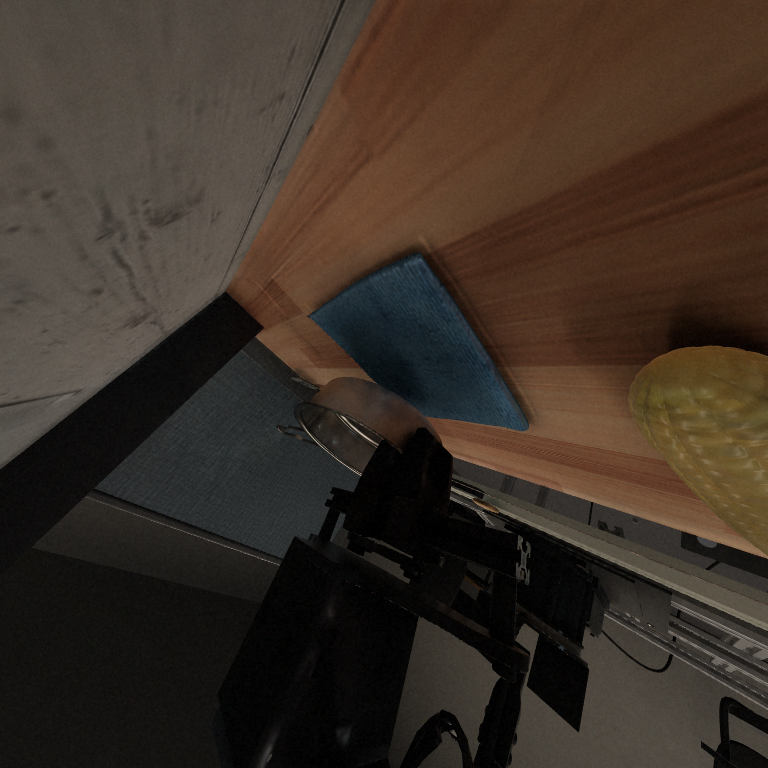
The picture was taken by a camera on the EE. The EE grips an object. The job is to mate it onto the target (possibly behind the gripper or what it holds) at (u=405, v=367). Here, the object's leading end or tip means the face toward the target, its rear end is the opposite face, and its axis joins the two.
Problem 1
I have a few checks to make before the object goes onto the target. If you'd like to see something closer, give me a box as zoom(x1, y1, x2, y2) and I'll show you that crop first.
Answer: zoom(190, 150, 580, 540)
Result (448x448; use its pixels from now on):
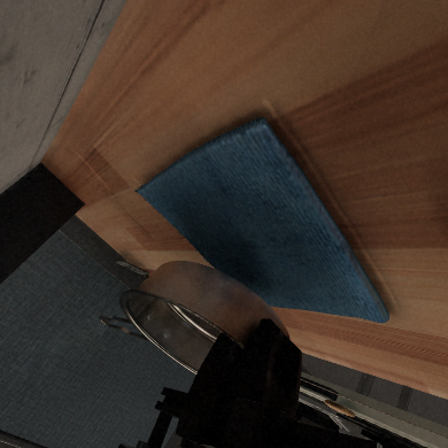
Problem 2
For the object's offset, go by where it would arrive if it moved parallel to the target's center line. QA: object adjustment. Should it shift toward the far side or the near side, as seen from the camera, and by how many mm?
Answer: Near side, 30.9 mm
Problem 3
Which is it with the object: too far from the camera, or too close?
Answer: Too far from the camera, 30.9 mm.
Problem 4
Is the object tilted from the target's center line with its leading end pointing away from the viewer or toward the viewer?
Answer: Away
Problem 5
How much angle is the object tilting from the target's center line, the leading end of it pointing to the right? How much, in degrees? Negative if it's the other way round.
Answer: 0
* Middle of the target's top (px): [247, 249]
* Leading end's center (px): [220, 311]
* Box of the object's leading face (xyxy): [161, 258, 290, 354]
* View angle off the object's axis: 66 degrees
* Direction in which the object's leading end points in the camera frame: [0.49, -0.70, 0.52]
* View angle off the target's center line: 61 degrees
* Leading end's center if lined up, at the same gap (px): [219, 291]
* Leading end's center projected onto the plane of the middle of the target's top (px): [244, 275]
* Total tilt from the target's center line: 9 degrees
